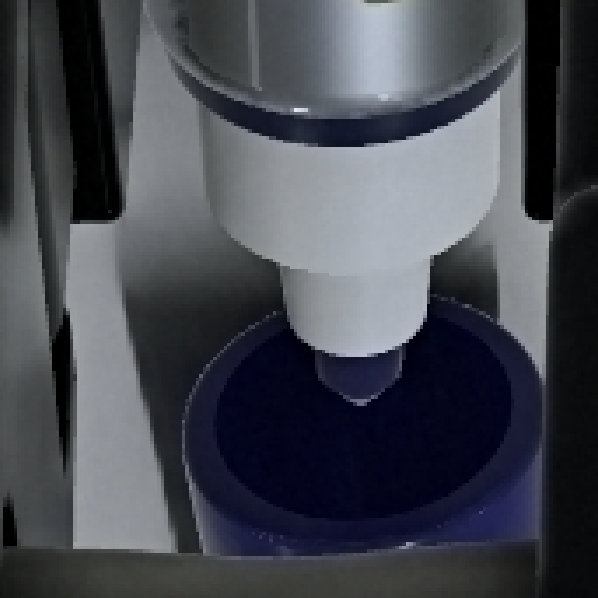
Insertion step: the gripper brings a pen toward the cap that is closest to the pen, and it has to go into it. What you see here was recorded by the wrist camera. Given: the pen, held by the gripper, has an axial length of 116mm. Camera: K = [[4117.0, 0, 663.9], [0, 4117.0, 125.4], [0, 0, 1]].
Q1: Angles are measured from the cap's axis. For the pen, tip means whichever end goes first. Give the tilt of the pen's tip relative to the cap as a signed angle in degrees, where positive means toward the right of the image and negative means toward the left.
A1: -4°
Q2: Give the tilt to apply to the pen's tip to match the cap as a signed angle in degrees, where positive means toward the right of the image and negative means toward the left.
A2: +4°
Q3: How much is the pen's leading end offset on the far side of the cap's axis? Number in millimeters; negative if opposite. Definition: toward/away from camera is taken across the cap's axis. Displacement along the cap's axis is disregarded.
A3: -0.4
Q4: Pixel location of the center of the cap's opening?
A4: (363, 410)
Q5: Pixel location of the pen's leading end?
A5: (360, 407)
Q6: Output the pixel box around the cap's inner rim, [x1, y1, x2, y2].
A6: [215, 307, 510, 519]
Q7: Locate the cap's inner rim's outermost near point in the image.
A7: (378, 518)
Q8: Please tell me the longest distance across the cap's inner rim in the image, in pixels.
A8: 300
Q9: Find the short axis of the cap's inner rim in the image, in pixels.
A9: 210
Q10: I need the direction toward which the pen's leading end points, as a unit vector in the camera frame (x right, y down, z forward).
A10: [-0.02, 0.75, 0.66]
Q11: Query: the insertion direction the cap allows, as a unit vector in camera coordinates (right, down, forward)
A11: [0.05, 0.75, 0.66]
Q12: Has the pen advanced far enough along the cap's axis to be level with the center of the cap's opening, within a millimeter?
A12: yes
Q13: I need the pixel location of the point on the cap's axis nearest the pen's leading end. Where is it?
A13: (362, 400)
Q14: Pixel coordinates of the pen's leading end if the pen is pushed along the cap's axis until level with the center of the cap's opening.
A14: (362, 417)
